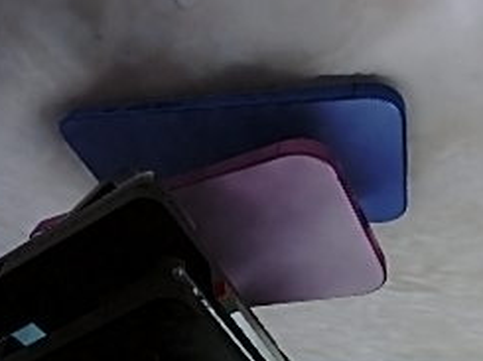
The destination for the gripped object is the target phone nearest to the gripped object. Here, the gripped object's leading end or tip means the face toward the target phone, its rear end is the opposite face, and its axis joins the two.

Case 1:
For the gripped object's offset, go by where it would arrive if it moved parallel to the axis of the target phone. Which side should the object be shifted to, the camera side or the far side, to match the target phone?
The camera side, 17 mm.
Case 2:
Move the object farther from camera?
No
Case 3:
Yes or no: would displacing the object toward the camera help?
Yes
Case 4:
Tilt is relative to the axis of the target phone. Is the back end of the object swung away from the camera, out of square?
No
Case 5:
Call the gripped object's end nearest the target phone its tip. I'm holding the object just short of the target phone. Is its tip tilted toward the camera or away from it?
Away from the camera.
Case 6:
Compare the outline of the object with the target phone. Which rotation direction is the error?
Counterclockwise
